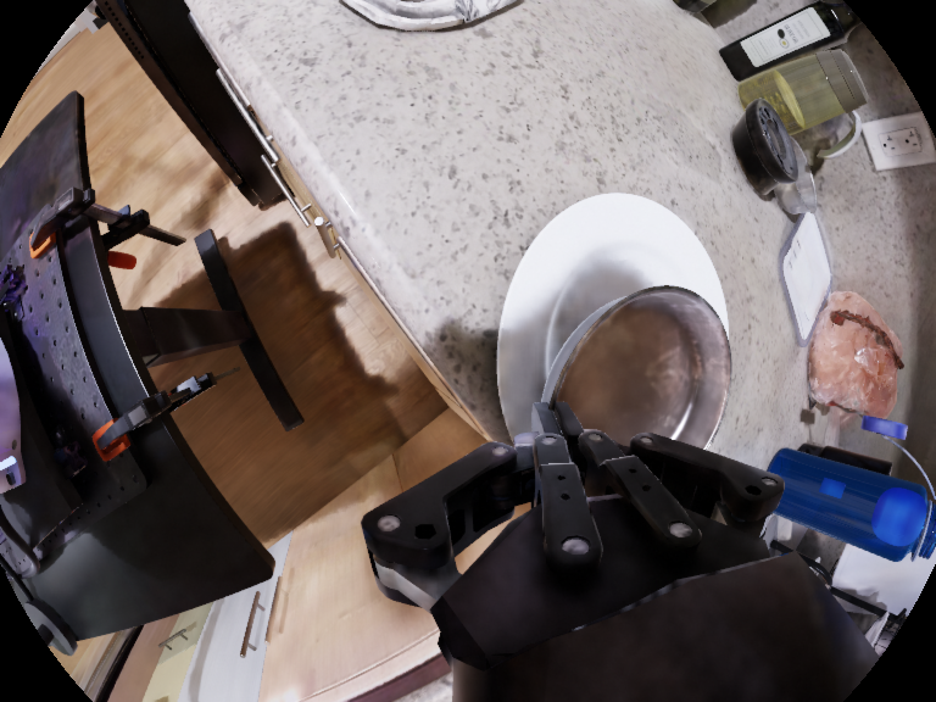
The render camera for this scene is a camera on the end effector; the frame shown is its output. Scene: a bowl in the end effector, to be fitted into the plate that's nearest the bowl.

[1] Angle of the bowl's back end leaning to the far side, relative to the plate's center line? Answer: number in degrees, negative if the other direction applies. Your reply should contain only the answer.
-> -3

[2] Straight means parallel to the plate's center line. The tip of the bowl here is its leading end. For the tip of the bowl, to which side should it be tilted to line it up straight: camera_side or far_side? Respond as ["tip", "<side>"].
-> ["tip", "camera_side"]

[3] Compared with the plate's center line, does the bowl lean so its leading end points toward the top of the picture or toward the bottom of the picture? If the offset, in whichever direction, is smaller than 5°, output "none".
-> Up

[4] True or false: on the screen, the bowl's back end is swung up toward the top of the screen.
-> False

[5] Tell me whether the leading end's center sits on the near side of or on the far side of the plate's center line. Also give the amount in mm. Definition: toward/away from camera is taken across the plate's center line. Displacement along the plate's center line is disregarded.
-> Near side, 30 mm

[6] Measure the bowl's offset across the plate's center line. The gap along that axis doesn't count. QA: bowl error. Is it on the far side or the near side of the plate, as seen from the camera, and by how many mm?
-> Near side, 30 mm

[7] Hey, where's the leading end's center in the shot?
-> [628, 396]

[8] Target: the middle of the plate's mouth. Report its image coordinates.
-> [646, 355]

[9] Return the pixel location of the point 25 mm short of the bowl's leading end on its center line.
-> [654, 411]

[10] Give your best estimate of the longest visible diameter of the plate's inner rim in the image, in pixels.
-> 300 px

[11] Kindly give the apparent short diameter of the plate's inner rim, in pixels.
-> 216 px

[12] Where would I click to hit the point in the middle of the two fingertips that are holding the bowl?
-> [547, 423]

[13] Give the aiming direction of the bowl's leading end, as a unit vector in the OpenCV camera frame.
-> [-0.21, -0.23, 0.95]

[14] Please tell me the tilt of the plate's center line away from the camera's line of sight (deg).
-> 46°

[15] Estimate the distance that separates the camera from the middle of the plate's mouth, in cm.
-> 25.2 cm

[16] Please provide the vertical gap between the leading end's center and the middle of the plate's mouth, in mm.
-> 20 mm

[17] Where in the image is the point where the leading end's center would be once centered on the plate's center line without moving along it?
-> [668, 358]

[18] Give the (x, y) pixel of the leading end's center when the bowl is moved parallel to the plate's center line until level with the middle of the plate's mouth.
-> [607, 390]

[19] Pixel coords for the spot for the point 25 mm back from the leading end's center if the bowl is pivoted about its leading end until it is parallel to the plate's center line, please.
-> [658, 404]
